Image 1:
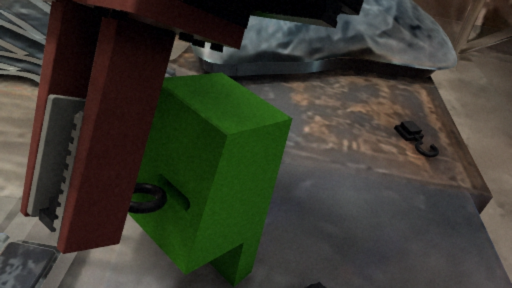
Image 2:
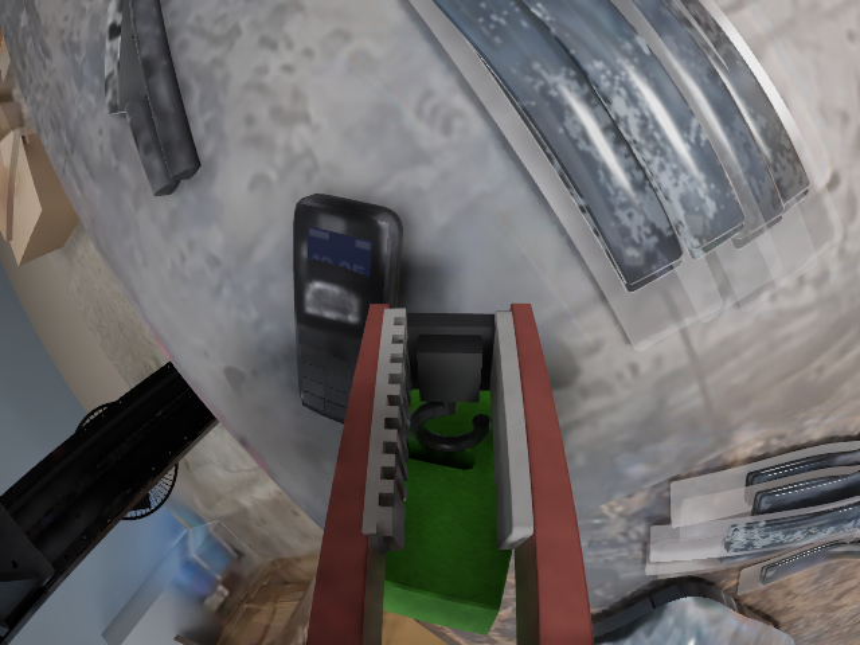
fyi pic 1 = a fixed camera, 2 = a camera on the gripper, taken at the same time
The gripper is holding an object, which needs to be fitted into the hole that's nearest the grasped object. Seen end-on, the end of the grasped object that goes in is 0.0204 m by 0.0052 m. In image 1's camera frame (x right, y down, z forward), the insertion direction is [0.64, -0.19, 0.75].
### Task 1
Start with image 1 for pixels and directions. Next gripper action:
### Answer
Swing the object's tail end 2 deg down in the image, pivoting on its leading end. Twist it 13 deg clockwise, as seen from its tail end. Move the object 1.7 mm down in the image and 2.7 mm toward the camera. Then guide it straight in.
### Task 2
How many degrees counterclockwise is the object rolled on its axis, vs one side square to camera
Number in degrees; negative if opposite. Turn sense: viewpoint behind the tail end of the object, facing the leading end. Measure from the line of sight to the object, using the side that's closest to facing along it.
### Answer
-33
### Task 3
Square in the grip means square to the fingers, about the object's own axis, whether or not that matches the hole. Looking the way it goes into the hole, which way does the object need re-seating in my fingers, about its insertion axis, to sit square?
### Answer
Counterclockwise
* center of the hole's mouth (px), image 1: [173, 192]
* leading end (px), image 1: [162, 191]
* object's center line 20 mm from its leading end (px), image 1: [117, 204]
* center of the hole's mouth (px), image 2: [437, 454]
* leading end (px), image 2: [449, 449]
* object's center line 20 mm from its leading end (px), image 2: [449, 401]
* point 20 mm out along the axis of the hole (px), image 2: [434, 407]
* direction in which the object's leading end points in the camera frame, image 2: [0.03, 0.77, 0.64]
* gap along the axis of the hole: 2.6 mm
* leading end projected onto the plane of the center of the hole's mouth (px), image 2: [449, 454]
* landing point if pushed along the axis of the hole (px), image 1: [167, 189]
